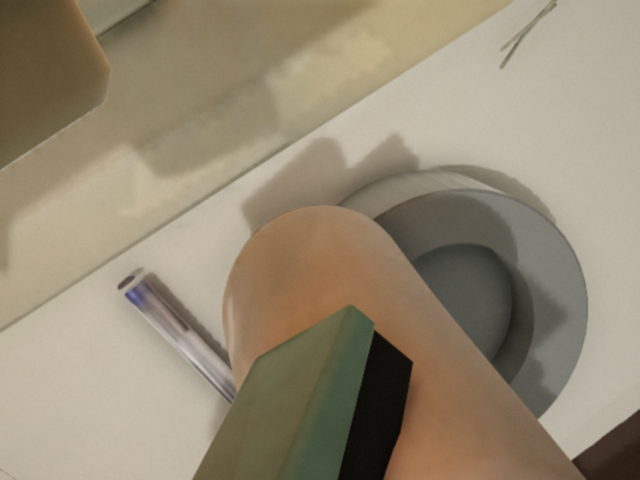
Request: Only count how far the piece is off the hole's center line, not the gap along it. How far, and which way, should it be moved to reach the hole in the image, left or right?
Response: 43.7 mm right
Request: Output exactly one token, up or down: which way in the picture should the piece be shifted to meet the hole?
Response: down
